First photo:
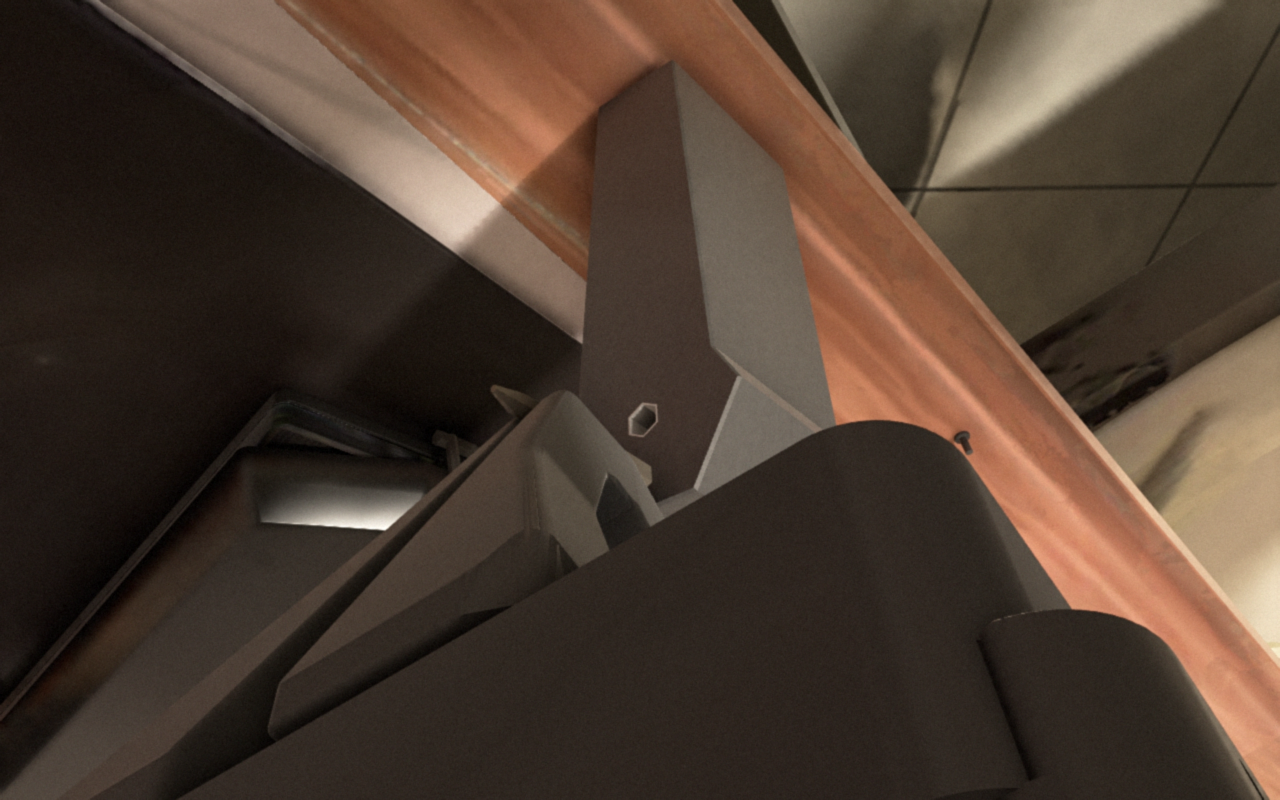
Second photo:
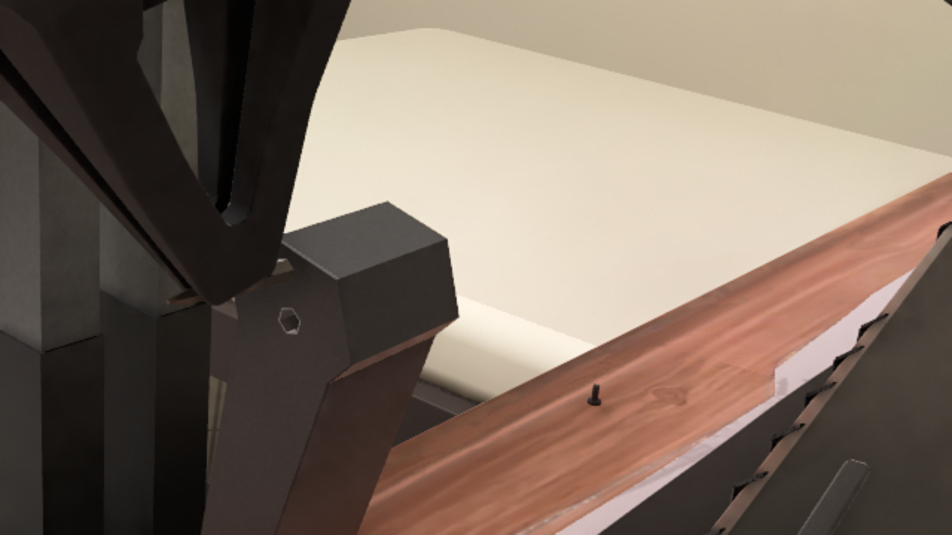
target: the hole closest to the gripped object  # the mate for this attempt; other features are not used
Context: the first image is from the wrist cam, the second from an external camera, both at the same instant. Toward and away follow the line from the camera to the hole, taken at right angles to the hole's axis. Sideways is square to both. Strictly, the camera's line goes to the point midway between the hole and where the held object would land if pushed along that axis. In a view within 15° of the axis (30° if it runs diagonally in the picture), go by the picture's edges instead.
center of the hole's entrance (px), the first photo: (642, 419)
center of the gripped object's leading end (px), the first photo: (639, 479)
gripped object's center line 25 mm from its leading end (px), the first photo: (510, 399)
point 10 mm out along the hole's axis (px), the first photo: (595, 388)
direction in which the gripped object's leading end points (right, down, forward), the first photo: [0.60, 0.42, 0.68]
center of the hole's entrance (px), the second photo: (289, 320)
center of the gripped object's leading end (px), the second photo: (285, 269)
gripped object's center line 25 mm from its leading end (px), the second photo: (181, 298)
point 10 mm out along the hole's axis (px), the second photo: (252, 335)
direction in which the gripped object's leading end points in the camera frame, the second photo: [0.60, -0.20, 0.77]
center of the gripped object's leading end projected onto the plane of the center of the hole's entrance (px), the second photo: (296, 265)
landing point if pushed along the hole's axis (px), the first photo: (654, 487)
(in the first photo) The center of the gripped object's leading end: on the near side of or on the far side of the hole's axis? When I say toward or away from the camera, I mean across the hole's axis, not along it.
near side
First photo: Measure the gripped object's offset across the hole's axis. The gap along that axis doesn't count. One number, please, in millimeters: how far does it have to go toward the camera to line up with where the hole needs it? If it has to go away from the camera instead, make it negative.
-9.3 mm
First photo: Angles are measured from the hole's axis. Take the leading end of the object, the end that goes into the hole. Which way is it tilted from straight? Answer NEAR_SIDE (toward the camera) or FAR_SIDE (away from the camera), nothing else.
FAR_SIDE
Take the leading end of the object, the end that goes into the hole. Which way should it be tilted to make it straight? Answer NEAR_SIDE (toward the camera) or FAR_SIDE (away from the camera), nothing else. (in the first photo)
NEAR_SIDE
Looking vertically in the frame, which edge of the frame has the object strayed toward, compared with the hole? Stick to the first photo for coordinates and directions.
The bottom edge
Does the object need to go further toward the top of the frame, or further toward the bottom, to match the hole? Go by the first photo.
Further toward the top
